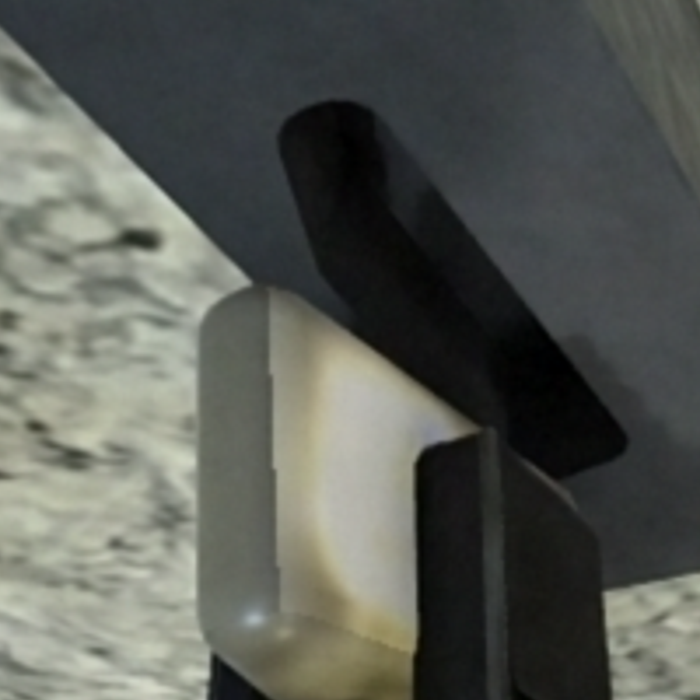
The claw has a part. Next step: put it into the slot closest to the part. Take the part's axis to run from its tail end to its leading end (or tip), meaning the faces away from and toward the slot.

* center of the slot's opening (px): (449, 324)
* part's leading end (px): (390, 420)
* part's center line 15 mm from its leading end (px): (404, 577)
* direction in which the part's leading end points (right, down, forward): [-0.11, -0.85, 0.51]
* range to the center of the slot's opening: 12.3 cm

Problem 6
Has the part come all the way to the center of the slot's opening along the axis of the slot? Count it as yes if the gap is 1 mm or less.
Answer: no
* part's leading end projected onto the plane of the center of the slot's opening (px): (404, 323)
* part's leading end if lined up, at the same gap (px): (437, 422)

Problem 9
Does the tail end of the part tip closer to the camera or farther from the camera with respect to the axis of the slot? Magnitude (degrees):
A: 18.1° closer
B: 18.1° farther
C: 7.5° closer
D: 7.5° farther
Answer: D

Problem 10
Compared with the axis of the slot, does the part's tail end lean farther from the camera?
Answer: yes

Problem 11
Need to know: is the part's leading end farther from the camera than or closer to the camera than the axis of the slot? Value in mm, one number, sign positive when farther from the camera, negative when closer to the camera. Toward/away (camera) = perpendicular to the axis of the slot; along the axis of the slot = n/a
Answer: +1

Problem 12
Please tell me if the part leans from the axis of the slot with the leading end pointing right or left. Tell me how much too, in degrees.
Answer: 11.7° left
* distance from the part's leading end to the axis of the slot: 4 mm
